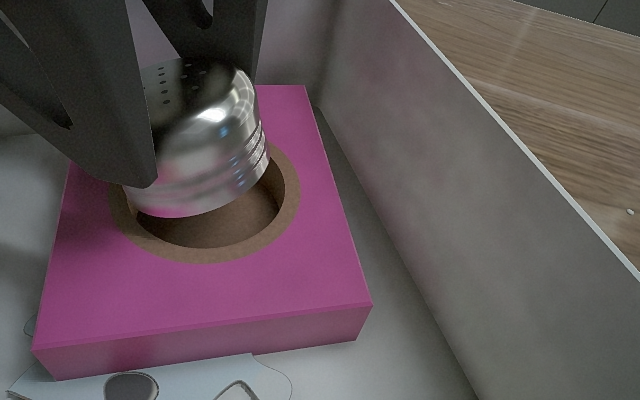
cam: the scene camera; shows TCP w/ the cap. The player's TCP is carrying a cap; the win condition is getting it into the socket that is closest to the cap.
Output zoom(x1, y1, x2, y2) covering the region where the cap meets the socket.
zoom(60, 0, 360, 300)
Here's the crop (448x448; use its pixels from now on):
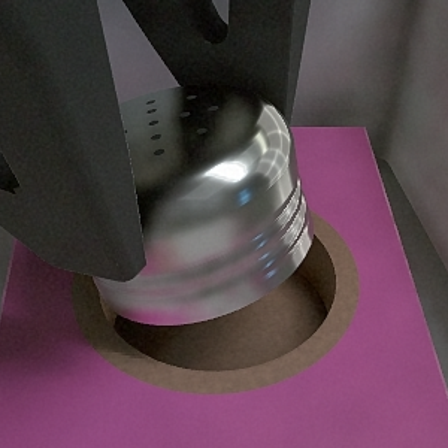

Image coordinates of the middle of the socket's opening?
(222, 276)

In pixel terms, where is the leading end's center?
(208, 248)

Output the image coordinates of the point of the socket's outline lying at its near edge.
(229, 370)

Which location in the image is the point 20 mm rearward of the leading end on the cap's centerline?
(158, 131)

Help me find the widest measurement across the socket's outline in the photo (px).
237 px

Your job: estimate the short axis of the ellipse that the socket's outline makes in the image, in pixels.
170 px

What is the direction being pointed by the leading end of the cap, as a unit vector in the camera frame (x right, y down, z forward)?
[0.15, 0.73, 0.67]

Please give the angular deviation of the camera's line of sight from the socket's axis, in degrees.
42°

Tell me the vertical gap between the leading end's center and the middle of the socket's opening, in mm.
7 mm

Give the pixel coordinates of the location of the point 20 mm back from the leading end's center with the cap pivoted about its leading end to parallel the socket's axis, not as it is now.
(199, 140)

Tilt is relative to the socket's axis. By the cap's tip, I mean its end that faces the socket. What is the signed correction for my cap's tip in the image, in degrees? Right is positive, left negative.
-15°

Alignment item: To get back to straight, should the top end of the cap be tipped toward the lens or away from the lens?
The top end should be tipped 10° toward the lens.

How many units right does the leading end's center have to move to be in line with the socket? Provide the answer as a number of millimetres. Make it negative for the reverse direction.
2

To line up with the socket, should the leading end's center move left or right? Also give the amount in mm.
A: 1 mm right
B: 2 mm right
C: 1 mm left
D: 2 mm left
B
